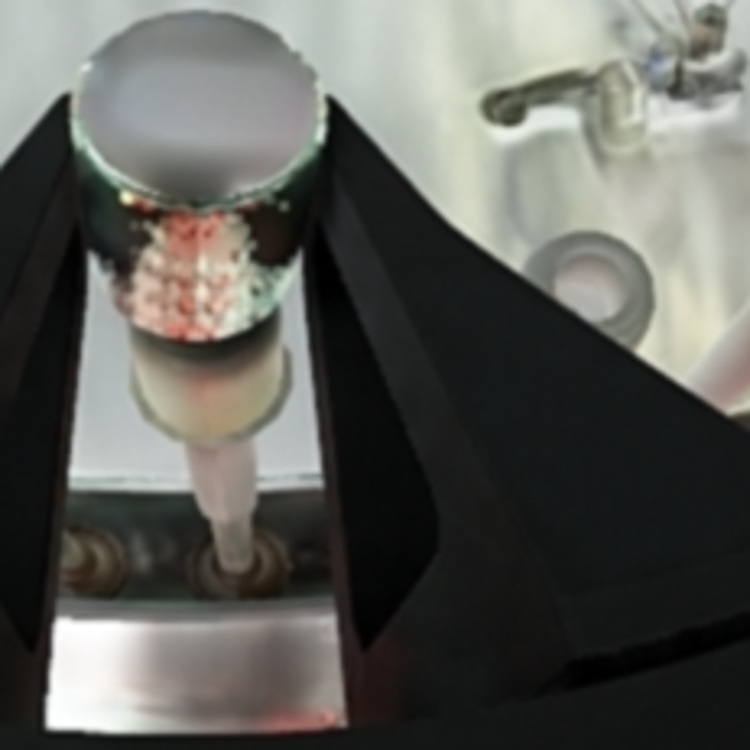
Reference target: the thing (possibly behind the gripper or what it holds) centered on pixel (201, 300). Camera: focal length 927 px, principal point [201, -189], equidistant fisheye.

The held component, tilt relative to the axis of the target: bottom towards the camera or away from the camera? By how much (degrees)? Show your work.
If it were straight, the held component would be seen about 29° from end-on
It's seen about 28° from end-on
Its back end leans 29 - 28 = 1° towards the camera, so its bottom points away from the camera
Final answer: 1° away
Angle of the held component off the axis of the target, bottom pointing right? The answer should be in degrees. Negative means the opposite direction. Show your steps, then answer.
Bottom at [194, 248]
30 mm back along its center line: [198, 111]
If it were straight, that would be at [178, 108]
The difference has a component of 19.5 px right
At about 10.0 px/mm, that's 19.5 / 10.0 = 2.0 mm
Its back end leans asin(2.0 / 30) = 4° that way, so its bottom points left
Final answer: -4
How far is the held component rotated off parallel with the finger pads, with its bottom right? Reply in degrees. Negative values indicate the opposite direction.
0
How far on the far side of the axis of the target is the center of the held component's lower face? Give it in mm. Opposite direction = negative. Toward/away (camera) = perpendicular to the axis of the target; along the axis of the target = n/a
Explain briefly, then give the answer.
Bottom at [194, 248], target at [201, 300]
Gap along the axis ≈ 5.6 mm
Pushed straight on, it lands at [197, 268]
Its miss has a component of 32.2 px away from the camera
Scale that way ≈ 6.73 px/mm
Offset = 32.2 / 6.73 = 4.8 mm
Final answer: 4.8
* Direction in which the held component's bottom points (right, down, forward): [-0.02, 0.81, 0.58]
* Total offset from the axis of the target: 4.8 mm
